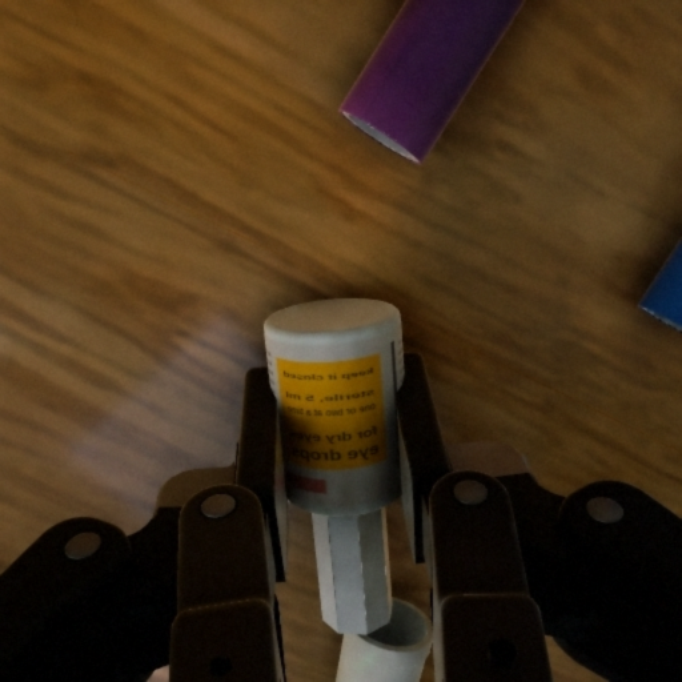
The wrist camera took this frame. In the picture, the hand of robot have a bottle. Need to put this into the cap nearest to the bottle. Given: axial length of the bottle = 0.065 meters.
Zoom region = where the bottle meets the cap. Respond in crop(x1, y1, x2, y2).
crop(200, 322, 560, 682)
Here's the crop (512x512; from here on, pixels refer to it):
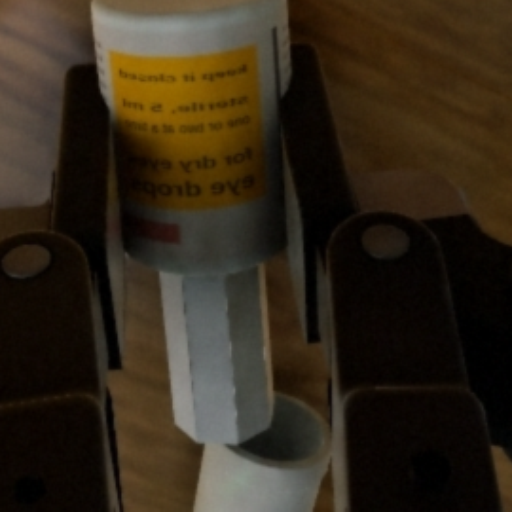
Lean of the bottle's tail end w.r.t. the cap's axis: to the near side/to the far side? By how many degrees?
near side, 4°
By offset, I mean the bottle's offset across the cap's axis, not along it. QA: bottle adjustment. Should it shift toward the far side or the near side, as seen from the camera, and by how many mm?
Far side, 7 mm
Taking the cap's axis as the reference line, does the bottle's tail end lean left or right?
left
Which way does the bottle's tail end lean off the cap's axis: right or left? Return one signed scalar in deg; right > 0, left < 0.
-15
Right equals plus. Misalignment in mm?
-7 mm
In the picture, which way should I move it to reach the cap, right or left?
right
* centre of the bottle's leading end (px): (224, 412)
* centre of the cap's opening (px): (271, 425)
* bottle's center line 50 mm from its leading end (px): (197, 93)
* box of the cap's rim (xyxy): [218, 393, 323, 460]
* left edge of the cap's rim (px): (218, 411)
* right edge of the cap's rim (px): (323, 440)
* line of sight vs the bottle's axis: 54°
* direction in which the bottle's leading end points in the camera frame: [0.08, 0.95, 0.29]
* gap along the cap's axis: 4 mm
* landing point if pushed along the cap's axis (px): (219, 438)
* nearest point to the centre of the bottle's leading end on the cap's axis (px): (277, 400)
